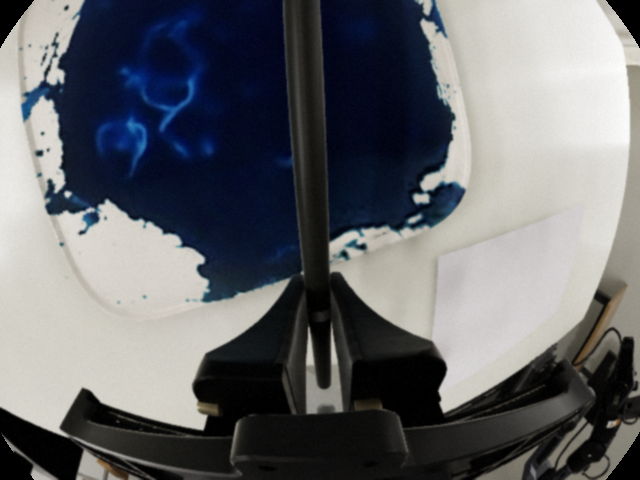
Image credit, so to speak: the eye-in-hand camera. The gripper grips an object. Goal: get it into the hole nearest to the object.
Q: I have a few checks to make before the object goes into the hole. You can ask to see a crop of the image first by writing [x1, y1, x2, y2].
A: [280, 330, 380, 430]
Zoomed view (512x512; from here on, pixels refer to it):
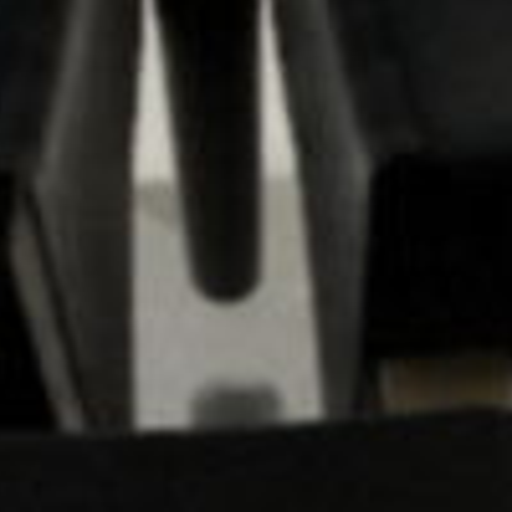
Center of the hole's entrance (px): (236, 411)
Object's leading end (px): (227, 290)
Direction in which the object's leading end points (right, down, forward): [0.05, 0.92, 0.39]
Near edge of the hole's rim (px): (238, 451)
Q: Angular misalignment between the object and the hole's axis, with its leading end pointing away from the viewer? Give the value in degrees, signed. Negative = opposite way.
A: 0.8
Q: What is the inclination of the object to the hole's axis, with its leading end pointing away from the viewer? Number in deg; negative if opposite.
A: 0.8
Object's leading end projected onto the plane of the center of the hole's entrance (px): (233, 427)
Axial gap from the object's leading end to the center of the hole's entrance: 33 mm
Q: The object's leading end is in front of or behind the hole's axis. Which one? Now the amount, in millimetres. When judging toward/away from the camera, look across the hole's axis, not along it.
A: In front, 3 mm
